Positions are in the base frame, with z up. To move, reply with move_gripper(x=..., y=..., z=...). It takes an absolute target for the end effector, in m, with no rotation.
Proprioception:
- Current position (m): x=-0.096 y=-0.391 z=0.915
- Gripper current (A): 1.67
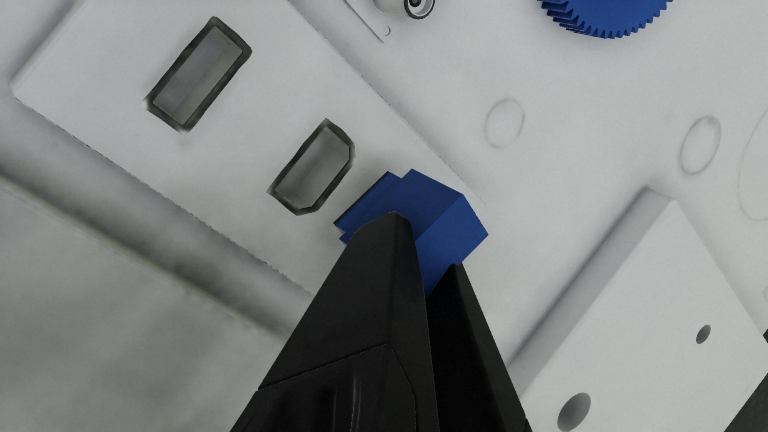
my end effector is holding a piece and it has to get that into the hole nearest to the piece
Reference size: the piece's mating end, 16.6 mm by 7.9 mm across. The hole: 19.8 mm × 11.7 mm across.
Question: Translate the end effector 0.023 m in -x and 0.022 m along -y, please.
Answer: move_gripper(x=-0.119, y=-0.413, z=0.915)
